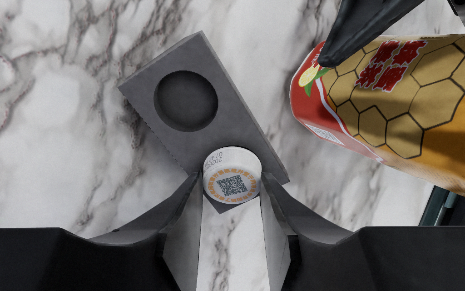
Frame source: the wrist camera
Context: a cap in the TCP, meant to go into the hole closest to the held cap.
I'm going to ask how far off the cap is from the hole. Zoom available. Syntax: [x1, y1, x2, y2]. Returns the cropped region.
[180, 120, 280, 220]
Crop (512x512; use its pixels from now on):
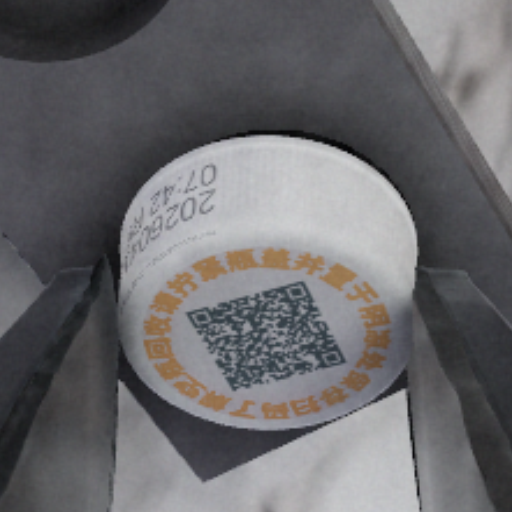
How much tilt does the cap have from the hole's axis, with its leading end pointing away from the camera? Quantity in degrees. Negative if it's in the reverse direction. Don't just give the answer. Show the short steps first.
Leading end at (268, 248)
10 mm back along its center line: (267, 318)
If it were straight, that would be at (268, 303)
The difference has a component of 15.9 px away from the camera
At about 8.4 px/mm, that's 15.9 / 8.4 = 1.9 mm
Its back end leans asin(1.9 / 10) = 11° that way, so its leading end points towards the camera
=> -11
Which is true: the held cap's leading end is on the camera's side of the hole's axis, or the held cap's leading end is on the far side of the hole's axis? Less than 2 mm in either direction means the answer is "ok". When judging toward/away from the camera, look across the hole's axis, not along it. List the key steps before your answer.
Leading end at (268, 248), hole at (274, 257)
Gap along the axis ≈ 4.5 mm
Pushed straight in, it lands at (268, 225)
Its miss has a component of 32.2 px towards the camera
Scale that way ≈ 7.89 px/mm
Offset = 32.2 / 7.89 = 4.1 mm
=> camera's side
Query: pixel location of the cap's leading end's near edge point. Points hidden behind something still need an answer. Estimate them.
(267, 133)
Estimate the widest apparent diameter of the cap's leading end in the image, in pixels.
295 px
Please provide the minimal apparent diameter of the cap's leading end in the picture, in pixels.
215 px
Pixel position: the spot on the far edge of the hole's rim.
(274, 374)
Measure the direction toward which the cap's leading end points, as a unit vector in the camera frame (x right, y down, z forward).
[0.01, -0.63, 0.78]
